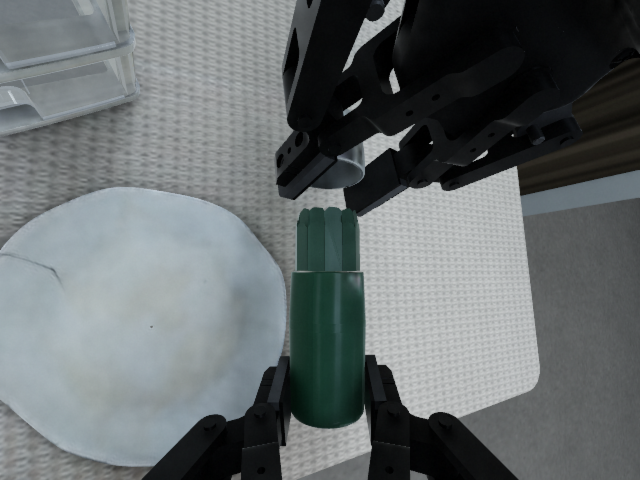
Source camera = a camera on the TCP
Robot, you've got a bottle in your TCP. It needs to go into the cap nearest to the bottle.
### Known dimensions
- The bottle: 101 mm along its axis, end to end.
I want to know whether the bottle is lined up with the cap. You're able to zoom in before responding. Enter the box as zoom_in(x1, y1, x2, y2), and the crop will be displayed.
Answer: zoom_in(150, 80, 510, 440)
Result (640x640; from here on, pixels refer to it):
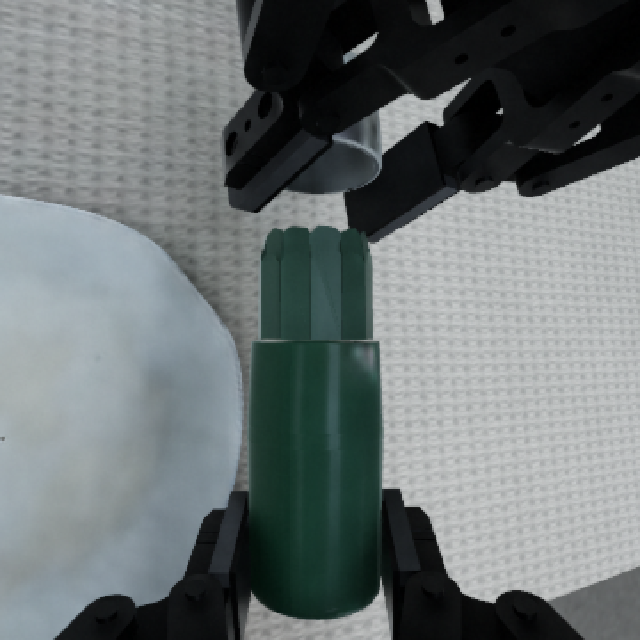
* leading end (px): (315, 233)
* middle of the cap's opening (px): (316, 169)
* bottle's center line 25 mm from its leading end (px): (315, 319)
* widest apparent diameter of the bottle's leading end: 102 px
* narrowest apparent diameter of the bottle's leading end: 17 px
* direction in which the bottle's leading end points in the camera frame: [0.00, -1.00, 0.08]
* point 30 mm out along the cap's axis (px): (315, 266)
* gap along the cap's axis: 19 mm
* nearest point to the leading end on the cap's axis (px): (316, 231)
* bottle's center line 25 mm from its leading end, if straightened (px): (314, 317)
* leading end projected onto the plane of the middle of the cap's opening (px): (315, 172)
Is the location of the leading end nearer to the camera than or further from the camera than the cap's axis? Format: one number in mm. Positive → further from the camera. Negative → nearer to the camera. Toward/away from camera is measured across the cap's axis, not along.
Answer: 2
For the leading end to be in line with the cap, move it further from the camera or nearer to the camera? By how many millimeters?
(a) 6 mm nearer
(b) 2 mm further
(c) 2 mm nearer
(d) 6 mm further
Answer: c
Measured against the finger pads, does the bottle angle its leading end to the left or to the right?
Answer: right
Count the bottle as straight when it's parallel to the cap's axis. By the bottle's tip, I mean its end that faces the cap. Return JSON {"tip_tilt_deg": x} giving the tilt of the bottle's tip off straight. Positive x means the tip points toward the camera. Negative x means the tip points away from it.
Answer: {"tip_tilt_deg": 10}
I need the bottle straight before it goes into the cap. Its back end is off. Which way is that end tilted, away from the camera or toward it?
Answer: Away from the camera.
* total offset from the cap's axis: 2 mm
